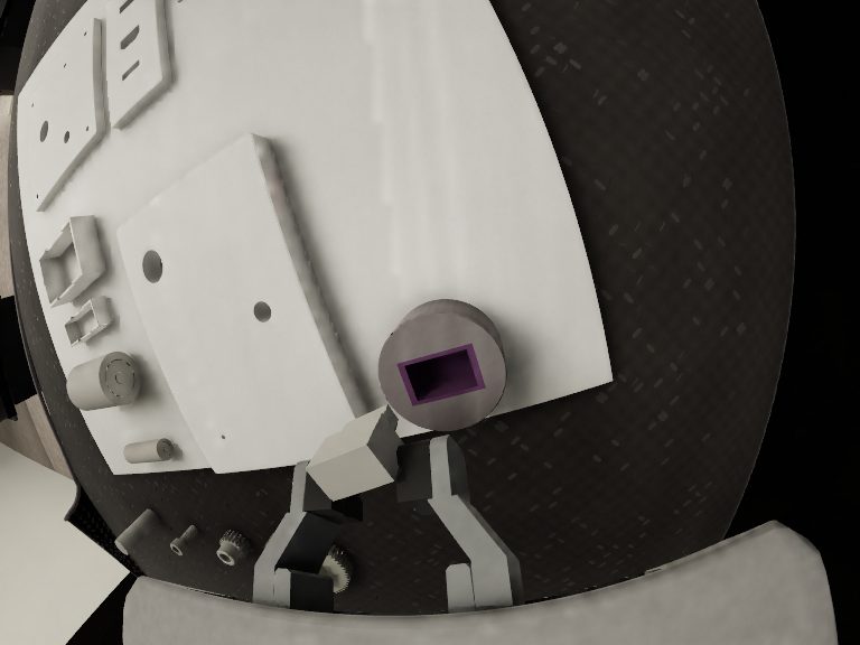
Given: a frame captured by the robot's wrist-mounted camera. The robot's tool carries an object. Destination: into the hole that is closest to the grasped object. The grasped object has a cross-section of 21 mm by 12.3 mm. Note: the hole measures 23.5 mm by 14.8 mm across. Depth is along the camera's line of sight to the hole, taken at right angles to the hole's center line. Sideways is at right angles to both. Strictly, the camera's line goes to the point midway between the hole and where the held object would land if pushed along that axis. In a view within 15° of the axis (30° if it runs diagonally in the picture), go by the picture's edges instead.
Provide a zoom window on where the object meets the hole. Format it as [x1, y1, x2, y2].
[260, 310, 520, 570]
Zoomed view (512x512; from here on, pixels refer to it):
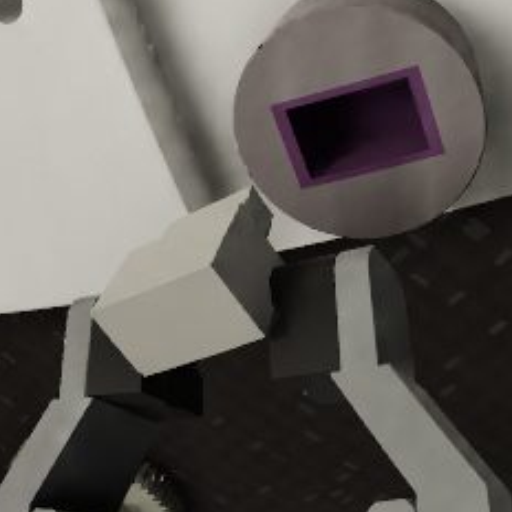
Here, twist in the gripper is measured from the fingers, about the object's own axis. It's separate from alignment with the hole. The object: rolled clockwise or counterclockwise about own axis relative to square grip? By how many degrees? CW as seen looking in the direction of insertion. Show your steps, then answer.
Across its leading end, its midline runs from (209, 204) to (238, 244)
Square in the fingers, that would run from (214, 203) to (233, 245)
So it's rolled about 12° counterclockwise
So: 12° counterclockwise
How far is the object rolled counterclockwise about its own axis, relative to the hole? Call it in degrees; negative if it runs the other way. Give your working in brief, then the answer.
Across its leading end, its midline runs from (209, 204) to (238, 244)
Matched to the hole, that would run from (214, 203) to (233, 245)
So it's rolled about 12° counterclockwise
So: 12
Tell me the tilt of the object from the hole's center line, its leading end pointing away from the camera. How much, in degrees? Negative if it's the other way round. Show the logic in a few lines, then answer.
Leading end at (224, 224)
20 mm back along its center line: (186, 299)
If it were straight, that would be at (186, 296)
The difference has a component of 2.6 px away from the camera
At about 5.47 px/mm, that's 2.6 / 5.47 = 0.5 mm
Its back end leans asin(0.5 / 20) = 1° that way, so its leading end points towards the camera
So: -1
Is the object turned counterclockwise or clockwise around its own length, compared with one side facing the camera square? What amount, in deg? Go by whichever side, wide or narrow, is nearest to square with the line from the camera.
34° clockwise
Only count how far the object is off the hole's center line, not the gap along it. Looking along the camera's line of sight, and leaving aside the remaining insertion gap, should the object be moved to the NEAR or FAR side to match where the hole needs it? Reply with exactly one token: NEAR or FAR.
NEAR
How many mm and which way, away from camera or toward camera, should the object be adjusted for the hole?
12.2 mm toward the camera.
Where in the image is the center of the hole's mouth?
(357, 130)
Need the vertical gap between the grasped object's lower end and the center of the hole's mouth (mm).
26.8
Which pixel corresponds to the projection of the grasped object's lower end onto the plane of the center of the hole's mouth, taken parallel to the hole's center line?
(260, 154)
